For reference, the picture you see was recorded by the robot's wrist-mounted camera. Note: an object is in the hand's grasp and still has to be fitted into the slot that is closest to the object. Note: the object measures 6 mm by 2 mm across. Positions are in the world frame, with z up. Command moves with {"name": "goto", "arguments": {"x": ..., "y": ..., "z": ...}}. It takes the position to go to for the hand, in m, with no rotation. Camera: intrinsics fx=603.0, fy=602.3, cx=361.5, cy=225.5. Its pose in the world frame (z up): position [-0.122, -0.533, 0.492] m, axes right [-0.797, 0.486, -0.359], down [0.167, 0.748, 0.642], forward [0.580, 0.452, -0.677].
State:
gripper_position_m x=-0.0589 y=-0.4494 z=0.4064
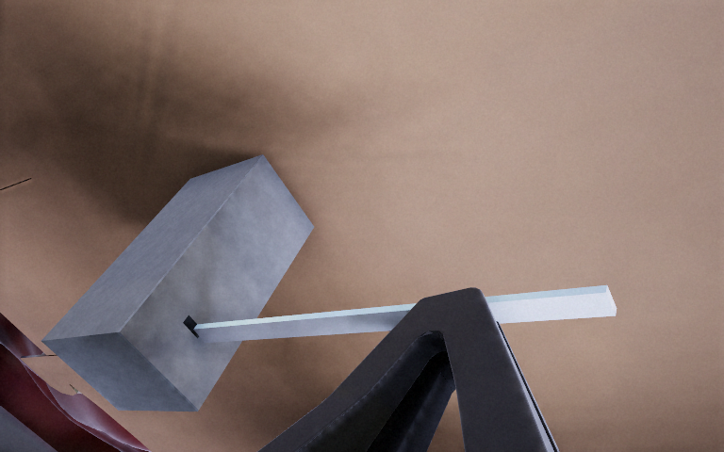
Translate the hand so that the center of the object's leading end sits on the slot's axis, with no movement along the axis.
{"name": "goto", "arguments": {"x": -0.0589, "y": -0.4529, "z": 0.4067}}
